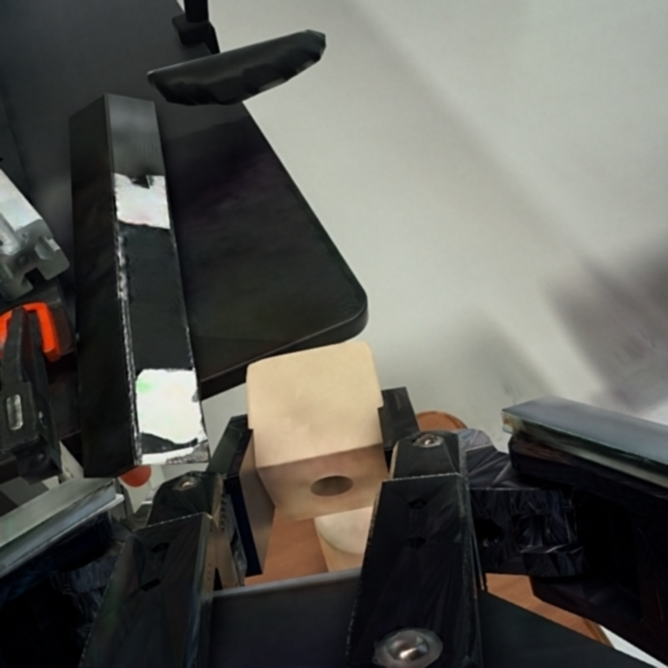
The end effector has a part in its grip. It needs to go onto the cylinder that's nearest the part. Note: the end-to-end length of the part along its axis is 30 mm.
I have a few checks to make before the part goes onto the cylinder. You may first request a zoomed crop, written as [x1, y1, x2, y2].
[200, 338, 530, 668]
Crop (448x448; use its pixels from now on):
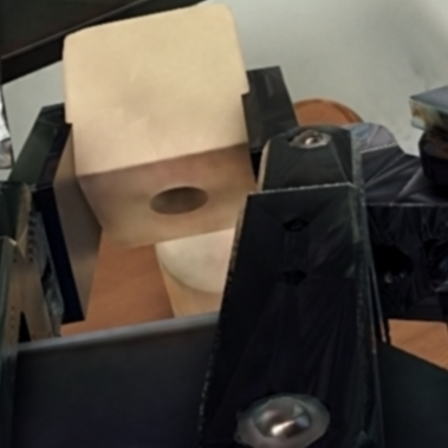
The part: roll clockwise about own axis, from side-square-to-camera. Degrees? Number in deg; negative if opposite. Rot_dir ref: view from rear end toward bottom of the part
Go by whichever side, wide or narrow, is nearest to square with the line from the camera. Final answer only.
10
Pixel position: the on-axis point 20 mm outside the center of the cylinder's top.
[210, 189]
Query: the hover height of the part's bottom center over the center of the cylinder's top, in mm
41.0 mm
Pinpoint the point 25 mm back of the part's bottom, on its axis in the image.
[159, 98]
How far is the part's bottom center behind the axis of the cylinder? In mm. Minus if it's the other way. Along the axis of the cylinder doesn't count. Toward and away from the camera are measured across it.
-4.5
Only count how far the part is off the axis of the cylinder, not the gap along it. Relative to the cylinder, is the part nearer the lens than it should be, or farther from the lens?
Nearer
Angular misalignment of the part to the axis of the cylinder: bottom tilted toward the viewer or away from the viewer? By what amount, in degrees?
toward, 1 degree
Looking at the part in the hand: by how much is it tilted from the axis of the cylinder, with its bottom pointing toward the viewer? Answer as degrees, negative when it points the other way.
1
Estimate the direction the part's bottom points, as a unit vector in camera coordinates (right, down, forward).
[0.16, 0.60, 0.78]
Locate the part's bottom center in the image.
[182, 167]
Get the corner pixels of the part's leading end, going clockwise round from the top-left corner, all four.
[99, 118], [248, 89], [276, 222], [110, 253]
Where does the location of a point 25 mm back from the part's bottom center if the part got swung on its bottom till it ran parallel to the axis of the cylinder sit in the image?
[169, 98]
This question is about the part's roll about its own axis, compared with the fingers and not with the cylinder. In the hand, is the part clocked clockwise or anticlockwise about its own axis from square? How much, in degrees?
anticlockwise, 1 degree
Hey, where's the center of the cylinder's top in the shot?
[216, 228]
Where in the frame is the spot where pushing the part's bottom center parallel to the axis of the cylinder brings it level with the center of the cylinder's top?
[198, 250]
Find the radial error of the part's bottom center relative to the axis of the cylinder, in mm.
6.5 mm
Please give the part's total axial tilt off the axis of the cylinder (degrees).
4 degrees
